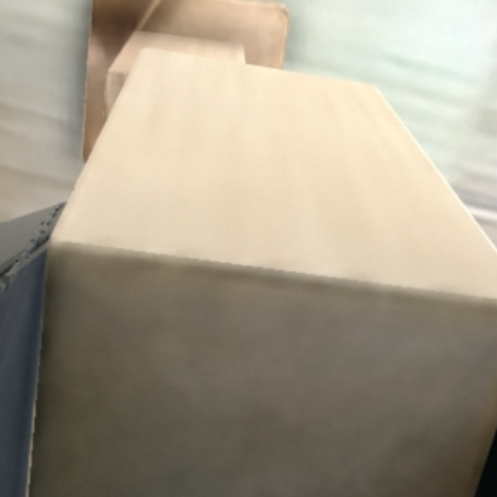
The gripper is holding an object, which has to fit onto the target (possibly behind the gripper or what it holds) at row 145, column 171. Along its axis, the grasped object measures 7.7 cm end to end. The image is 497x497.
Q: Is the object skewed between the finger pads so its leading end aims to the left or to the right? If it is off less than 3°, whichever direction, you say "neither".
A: neither

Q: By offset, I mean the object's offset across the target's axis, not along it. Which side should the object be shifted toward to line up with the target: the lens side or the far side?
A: the far side

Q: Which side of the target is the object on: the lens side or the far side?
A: the lens side

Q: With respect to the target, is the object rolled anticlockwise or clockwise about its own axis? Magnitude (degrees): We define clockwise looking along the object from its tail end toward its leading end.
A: clockwise, 1.4°

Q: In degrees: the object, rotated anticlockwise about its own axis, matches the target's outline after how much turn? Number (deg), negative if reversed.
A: 1.4

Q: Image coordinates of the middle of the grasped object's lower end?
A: (241, 179)

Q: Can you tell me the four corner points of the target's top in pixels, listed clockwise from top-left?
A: (105, 69), (250, 87), (232, 216), (95, 201)

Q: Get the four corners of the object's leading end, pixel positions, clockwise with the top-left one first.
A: (140, 46), (378, 82), (331, 297), (114, 270)

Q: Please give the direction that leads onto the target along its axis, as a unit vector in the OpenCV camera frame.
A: [-0.05, -0.33, 0.94]

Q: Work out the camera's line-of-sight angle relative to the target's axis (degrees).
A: 18.5°

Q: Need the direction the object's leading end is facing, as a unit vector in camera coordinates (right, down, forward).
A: [-0.05, -0.34, 0.94]

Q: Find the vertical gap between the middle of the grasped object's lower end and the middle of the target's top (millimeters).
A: 34 mm

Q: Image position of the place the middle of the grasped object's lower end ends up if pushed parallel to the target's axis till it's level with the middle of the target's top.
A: (239, 127)
